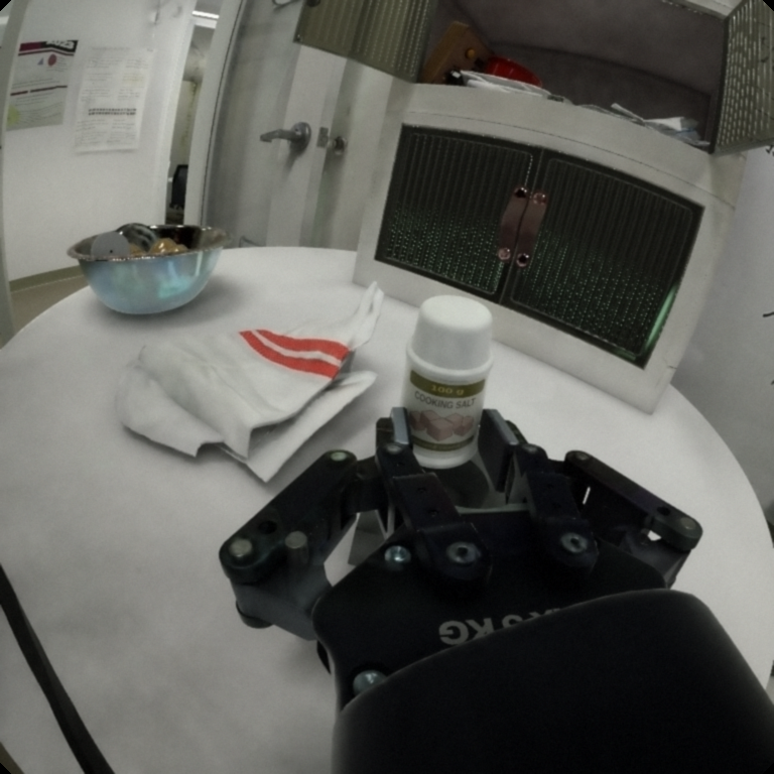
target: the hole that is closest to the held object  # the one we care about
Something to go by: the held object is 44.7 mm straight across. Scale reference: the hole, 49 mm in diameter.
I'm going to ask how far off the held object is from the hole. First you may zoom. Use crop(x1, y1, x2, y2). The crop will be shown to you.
crop(260, 300, 550, 590)
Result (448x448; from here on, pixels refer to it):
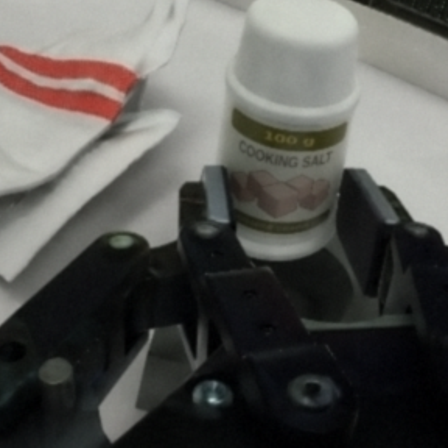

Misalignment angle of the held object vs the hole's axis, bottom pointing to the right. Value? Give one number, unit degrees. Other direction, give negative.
6

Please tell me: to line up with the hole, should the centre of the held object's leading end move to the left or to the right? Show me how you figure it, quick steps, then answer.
Bottom at (270, 209), hole at (285, 276)
Gap along the axis ≈ 18.3 mm
Pushed straight in, it lands at (256, 250)
Its miss has a component of 35.7 px to the left
Scale that way ≈ 2.95 px/mm
Offset = 35.7 / 2.95 = 12.1 mm
=> Right

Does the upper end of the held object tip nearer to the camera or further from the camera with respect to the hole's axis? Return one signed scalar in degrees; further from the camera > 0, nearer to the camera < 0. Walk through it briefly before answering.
If it were straight, the held object would be seen about 54° from end-on
It's seen about 46° from end-on
Its upper end leans 54 - 46 = 8° nearer to the camera, so its bottom points further from the camera
=> -8

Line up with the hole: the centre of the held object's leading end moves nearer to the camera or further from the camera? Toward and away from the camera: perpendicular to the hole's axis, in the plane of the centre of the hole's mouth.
Nearer

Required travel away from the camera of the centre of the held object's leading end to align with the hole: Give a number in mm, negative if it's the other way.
-7.3
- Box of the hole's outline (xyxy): [213, 228, 353, 333]
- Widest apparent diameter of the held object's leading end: 137 px
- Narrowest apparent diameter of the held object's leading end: 95 px
